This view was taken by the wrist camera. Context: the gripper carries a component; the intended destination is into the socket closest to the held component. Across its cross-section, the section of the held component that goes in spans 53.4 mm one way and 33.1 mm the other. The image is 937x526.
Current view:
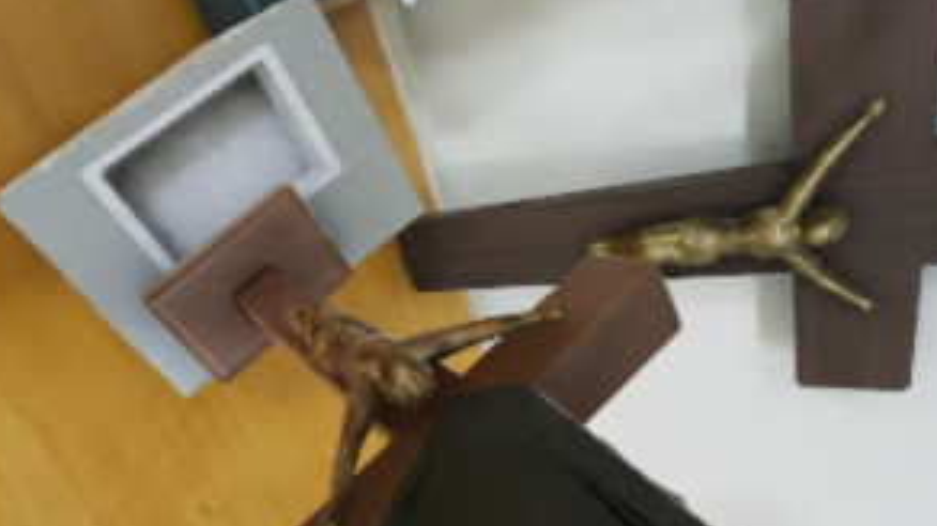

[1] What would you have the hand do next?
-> Swing the component's back end 3.9 degrees down in the image, pivoting on its leading end. Move the component 0.0024 m left and 0.0317 m up in the image. Then guide it straight in.
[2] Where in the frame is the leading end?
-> (246, 281)
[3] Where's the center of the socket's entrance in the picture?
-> (222, 171)
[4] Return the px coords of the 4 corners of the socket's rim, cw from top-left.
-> (97, 172), (261, 57), (329, 170), (186, 277)
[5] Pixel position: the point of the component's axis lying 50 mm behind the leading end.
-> (291, 308)
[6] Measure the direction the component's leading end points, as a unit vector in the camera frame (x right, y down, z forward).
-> [-0.45, -0.30, 0.84]
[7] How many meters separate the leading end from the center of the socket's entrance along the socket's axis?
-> Can't tell exactly from nearly end-on: roughly 0.0000 to 0.0130 m. A look from the side would settle it.
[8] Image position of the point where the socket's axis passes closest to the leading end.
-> (225, 172)
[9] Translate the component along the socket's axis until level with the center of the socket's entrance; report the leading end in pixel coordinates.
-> (243, 279)
